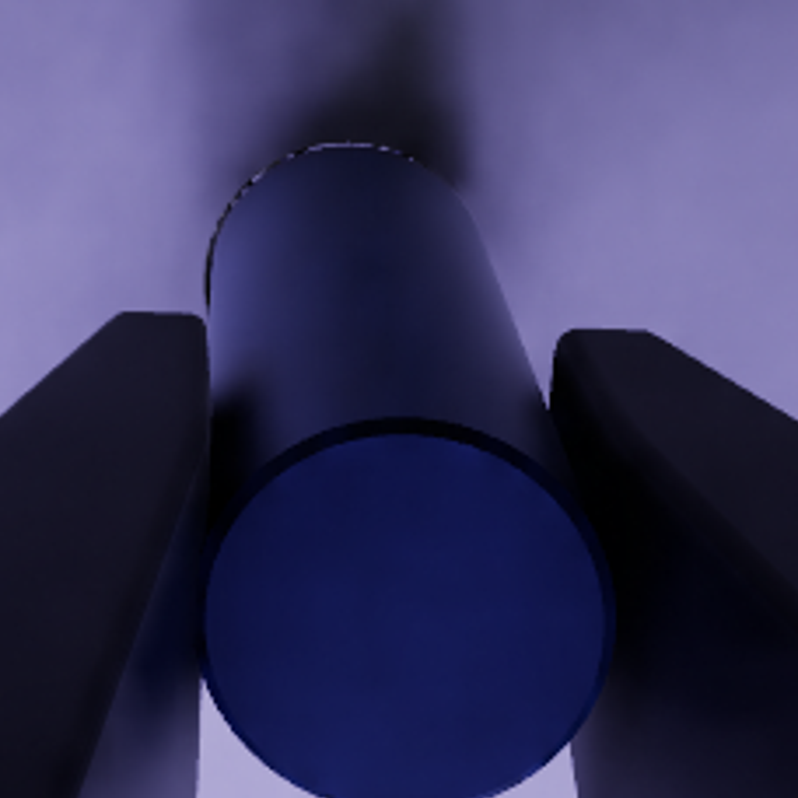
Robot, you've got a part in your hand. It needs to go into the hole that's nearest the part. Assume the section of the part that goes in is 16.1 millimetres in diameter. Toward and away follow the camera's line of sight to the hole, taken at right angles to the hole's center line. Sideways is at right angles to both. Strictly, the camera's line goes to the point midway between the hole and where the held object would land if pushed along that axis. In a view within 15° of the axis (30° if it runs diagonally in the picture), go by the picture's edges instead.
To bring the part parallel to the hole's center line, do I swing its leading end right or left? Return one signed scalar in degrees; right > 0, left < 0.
-6

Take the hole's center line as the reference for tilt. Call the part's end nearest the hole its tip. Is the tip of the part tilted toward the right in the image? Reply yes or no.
yes

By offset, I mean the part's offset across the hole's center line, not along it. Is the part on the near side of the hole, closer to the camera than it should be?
Yes

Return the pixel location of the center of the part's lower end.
[348, 277]

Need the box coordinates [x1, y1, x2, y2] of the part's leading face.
[211, 143, 486, 408]

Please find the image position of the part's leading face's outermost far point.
[418, 391]

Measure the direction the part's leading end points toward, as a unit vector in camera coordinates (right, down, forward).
[0.07, -0.16, 0.99]

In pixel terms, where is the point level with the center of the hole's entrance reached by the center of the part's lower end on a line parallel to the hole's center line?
[335, 256]
